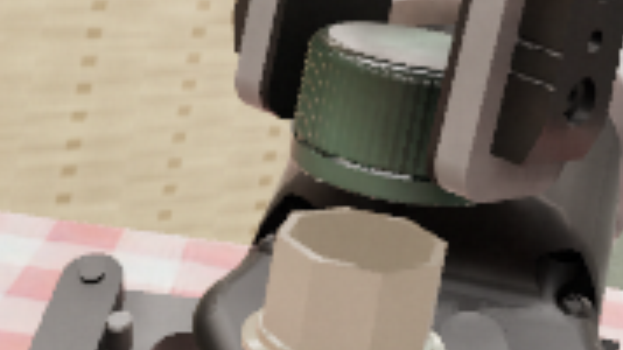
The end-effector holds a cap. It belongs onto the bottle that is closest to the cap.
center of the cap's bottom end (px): (396, 169)
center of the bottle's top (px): (363, 238)
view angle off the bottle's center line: 70 deg
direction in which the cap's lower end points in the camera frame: [-0.19, 0.98, 0.07]
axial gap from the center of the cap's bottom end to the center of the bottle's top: 11.6 mm
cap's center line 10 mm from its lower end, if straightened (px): (408, 99)
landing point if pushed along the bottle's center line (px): (382, 250)

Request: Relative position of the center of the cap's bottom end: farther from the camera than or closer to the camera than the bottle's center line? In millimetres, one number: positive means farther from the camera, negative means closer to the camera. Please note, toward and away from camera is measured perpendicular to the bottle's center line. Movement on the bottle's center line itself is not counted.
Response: -3.3

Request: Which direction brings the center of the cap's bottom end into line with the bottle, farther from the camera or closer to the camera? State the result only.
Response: farther

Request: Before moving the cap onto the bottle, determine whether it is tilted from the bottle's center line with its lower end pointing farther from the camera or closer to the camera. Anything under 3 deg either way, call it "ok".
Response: ok
